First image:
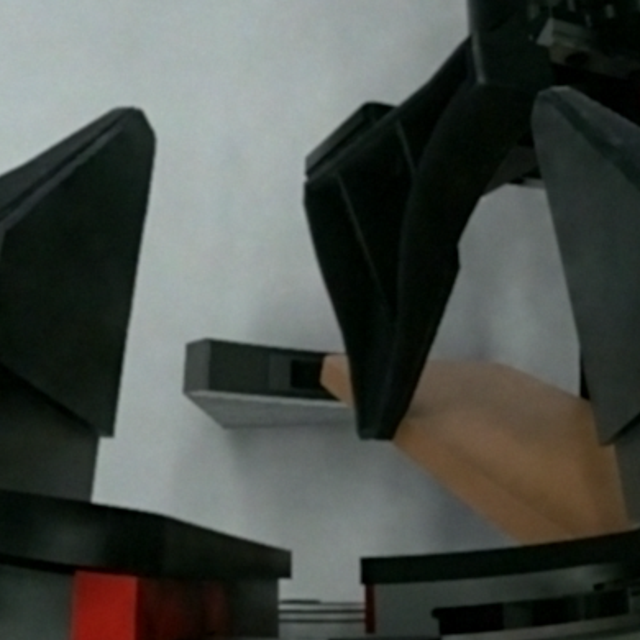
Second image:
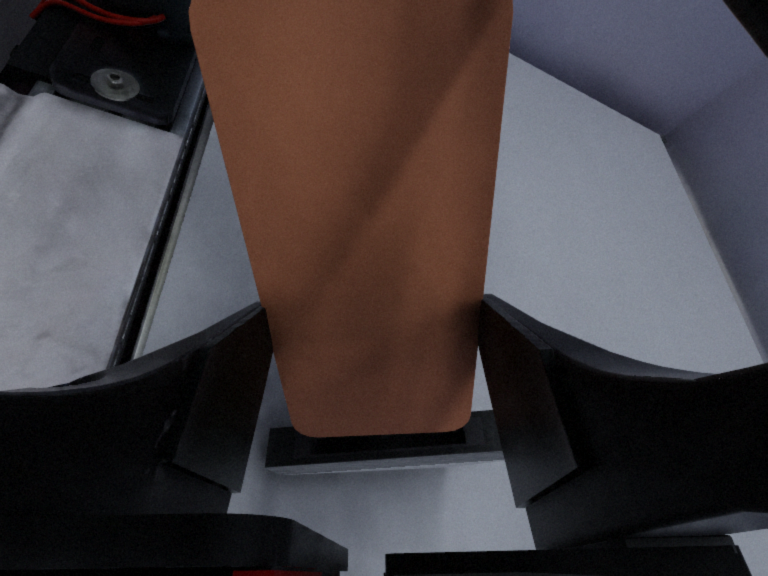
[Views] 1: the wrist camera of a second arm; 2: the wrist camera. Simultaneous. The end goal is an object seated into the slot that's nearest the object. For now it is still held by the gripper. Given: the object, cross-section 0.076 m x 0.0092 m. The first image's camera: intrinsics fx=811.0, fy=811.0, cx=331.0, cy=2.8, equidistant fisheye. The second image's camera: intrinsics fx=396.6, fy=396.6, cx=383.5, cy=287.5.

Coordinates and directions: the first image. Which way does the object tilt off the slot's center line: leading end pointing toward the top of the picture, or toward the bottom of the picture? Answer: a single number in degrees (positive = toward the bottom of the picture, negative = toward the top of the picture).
-21
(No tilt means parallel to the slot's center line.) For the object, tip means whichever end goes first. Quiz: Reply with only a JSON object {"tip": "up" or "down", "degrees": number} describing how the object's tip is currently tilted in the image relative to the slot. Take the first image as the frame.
{"tip": "up", "degrees": 21}
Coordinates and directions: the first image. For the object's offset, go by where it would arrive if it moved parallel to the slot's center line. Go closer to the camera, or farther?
Farther.
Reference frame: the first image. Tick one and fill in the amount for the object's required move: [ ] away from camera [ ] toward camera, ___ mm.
Away from camera, 2 mm
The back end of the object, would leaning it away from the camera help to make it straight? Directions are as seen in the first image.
Yes
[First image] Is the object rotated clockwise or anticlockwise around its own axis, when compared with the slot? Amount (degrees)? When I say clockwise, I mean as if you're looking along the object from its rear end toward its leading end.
1° anticlockwise
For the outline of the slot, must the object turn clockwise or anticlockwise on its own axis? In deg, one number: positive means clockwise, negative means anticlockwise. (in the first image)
1
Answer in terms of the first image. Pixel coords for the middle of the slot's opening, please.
[379, 380]
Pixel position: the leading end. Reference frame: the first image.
[411, 369]
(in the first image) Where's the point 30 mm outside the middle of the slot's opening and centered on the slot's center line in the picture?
[424, 372]
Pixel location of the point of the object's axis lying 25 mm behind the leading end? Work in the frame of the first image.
[443, 389]
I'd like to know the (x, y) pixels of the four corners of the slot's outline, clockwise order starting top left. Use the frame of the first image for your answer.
[291, 359], [456, 371], [457, 396], [290, 387]
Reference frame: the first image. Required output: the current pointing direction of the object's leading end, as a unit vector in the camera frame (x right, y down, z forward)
[-0.35, 0.13, 0.93]
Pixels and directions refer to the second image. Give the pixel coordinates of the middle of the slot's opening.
[386, 437]
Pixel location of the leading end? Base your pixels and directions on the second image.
[381, 426]
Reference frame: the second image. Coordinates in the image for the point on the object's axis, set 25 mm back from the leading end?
[379, 386]
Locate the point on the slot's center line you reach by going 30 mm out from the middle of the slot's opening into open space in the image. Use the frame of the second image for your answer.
[374, 420]
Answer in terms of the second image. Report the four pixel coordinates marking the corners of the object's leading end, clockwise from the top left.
[309, 421], [454, 415], [457, 431], [306, 438]
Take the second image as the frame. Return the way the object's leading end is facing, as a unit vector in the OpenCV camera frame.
[0.05, 0.84, 0.53]
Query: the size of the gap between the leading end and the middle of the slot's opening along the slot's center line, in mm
25
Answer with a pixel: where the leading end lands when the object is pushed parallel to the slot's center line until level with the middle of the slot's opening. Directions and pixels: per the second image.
[390, 440]
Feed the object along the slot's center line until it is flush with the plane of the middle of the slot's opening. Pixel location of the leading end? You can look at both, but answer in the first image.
[374, 376]
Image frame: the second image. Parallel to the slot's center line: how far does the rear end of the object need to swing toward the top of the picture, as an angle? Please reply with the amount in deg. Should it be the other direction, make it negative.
-23
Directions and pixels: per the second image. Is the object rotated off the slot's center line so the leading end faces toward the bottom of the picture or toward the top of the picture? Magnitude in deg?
23° down
